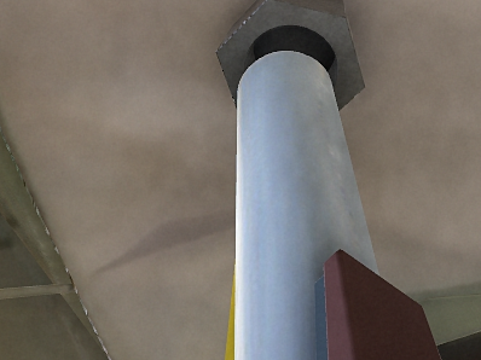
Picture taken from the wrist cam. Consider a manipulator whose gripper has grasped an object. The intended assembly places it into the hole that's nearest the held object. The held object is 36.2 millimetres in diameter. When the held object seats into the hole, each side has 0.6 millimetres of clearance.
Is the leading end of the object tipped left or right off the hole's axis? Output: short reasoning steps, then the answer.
Leading end at (284, 88)
50 mm back along its center line: (295, 181)
If it were straight, that would be at (270, 165)
The difference has a component of 27.2 px right
At about 3.53 px/mm, that's 27.2 / 3.53 = 7.7 mm
Its rear end leans asin(7.7 / 50) = 9° that way, so its leading end points left
Answer: left
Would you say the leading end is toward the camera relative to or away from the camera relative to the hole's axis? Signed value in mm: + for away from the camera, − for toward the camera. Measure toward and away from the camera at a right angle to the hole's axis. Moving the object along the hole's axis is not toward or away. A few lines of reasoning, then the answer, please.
Leading end at (284, 88), hole at (291, 70)
Gap along the axis ≈ 5.2 mm
Pushed straight in, it lands at (285, 83)
Its miss has a component of 13.8 px away from the camera
Scale that way ≈ 2.31 px/mm
Offset = 13.8 / 2.31 = 6.0 mm
Answer: 6.0
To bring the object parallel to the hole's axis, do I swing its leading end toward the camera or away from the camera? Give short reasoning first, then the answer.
Leading end at (284, 88)
50 mm back along its center line: (295, 181)
If it were straight, that would be at (270, 165)
The difference has a component of 13.6 px away from the camera
At about 3.04 px/mm, that's 13.6 / 3.04 = 4.5 mm
Its rear end leans asin(4.5 / 50) = 5° that way, so its leading end points toward the camera
Answer: away
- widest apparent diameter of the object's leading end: 89 px
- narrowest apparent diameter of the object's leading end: 76 px
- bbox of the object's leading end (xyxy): [240, 49, 328, 125]
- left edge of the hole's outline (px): (244, 62)
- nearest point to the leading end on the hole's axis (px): (290, 75)
